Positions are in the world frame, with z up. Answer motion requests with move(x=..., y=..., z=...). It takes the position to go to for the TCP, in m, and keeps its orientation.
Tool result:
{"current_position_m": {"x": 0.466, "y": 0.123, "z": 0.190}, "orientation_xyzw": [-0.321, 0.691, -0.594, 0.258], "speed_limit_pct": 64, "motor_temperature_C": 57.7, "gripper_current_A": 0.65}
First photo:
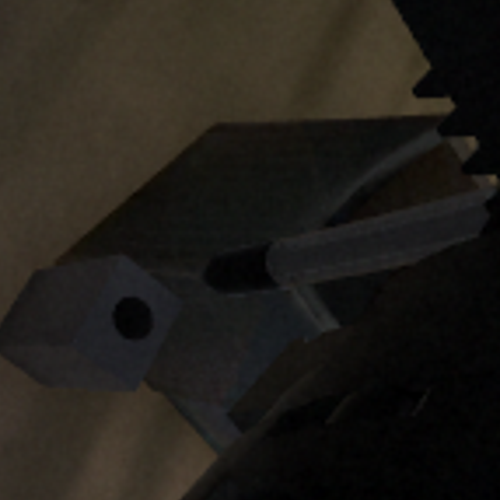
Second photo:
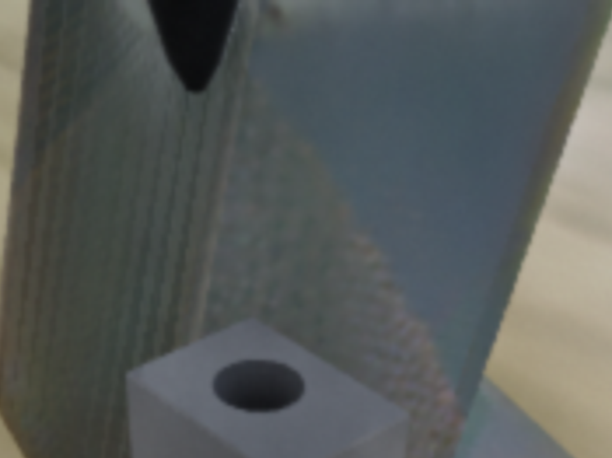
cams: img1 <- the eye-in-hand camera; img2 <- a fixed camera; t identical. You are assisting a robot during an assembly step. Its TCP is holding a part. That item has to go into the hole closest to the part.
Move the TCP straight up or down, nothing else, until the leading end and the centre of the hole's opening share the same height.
move(x=0.466, y=0.123, z=0.156)
